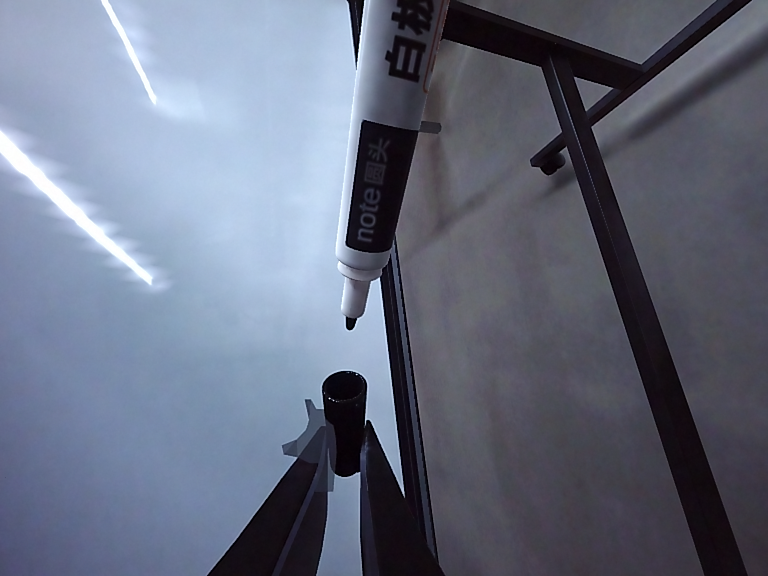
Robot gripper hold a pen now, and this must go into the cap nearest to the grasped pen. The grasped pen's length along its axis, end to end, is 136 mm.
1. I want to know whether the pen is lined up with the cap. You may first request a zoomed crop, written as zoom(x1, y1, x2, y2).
zoom(230, 240, 450, 460)
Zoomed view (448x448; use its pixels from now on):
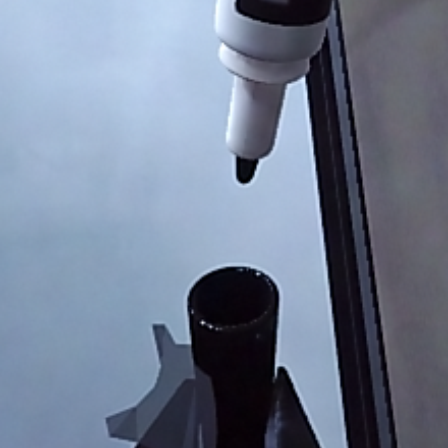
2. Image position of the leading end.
(243, 182)
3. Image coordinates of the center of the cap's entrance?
(233, 295)
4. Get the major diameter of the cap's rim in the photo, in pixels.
76 px
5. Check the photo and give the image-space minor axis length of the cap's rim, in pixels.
54 px
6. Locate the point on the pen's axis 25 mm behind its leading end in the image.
(267, 45)
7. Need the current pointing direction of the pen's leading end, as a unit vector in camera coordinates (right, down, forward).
[-0.19, 0.83, 0.53]
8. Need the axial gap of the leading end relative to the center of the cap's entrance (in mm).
15 mm
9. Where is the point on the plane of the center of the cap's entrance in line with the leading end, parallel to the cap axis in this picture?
(243, 255)
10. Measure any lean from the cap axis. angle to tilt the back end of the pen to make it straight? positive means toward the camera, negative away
-8.3°
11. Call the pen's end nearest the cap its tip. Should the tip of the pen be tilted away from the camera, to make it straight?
No
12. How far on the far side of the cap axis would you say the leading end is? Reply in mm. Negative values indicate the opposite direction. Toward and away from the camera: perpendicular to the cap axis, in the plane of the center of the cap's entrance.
+9
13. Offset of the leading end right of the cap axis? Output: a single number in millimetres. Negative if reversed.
+2
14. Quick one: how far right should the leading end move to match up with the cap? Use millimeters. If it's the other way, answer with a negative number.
-2
